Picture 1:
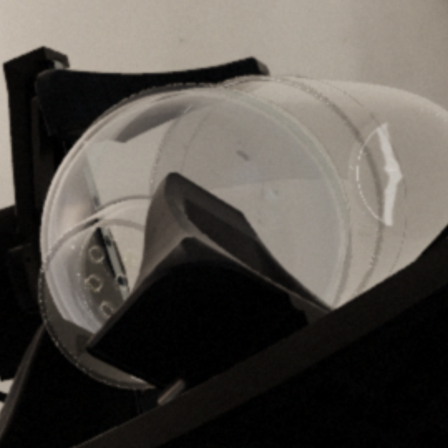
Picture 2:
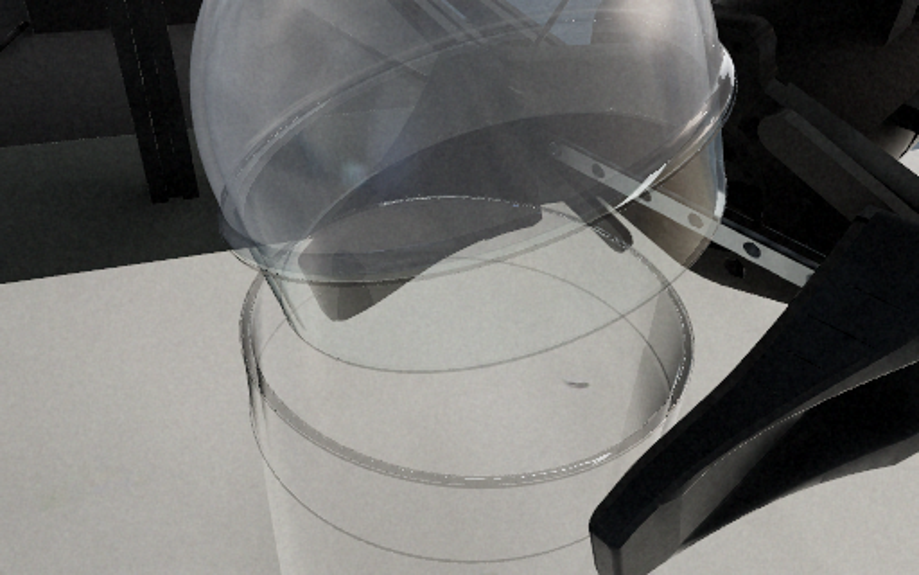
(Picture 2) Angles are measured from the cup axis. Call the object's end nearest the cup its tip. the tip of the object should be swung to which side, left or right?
left
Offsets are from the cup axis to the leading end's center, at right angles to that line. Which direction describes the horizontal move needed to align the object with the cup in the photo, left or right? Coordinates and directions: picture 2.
Left
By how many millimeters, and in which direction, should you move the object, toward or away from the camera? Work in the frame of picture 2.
3.0 mm toward the camera
